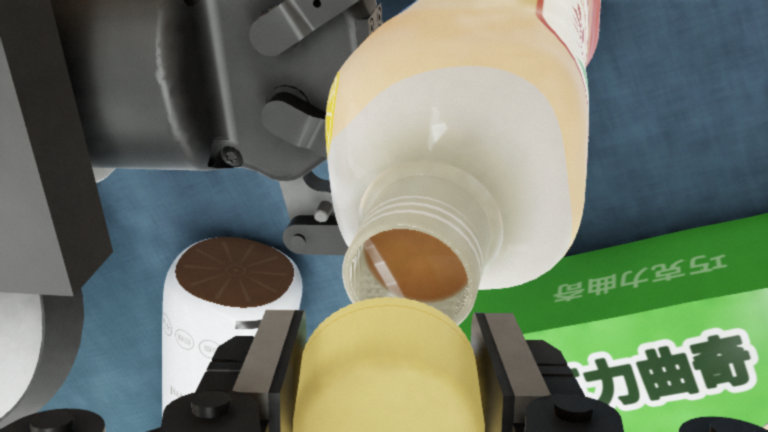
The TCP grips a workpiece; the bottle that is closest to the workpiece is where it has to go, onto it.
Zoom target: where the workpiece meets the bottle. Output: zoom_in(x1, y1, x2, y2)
zoom_in(280, 102, 610, 432)
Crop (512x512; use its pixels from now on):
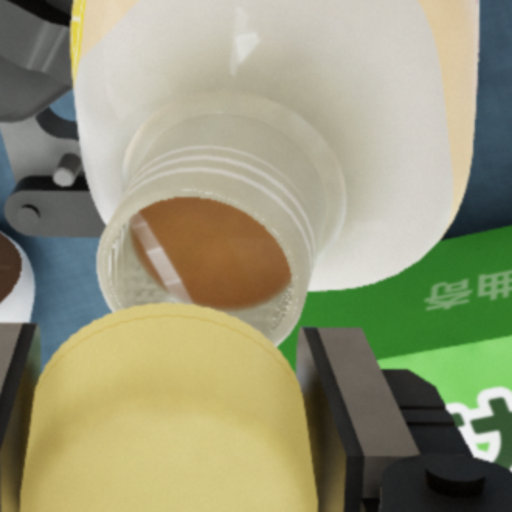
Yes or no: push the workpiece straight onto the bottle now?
No. Swing the workpiece's tail end 11 degrees to the left and 8 degrees further from the camera, pivoting on its leading end. Shift the workpiece 2.1 mm to the left and 7.2 mm nearer to the camera. Then guide it straight on.
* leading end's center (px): (167, 419)
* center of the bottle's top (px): (199, 279)
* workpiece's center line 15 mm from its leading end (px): (168, 505)
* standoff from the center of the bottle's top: 17.4 mm
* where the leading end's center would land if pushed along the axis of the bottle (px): (199, 330)
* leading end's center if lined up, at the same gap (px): (166, 366)
